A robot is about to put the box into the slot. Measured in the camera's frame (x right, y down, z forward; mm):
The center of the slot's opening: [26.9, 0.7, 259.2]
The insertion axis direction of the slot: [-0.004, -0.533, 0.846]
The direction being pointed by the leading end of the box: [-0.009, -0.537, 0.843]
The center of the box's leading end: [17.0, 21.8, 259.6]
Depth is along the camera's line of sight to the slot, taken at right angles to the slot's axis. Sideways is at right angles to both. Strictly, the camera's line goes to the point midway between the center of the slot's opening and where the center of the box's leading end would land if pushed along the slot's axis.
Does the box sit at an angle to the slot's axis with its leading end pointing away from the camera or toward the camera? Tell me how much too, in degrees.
0°

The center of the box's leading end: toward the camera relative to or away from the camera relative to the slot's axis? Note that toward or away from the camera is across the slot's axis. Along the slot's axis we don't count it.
away

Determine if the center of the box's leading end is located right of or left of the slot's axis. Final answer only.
left
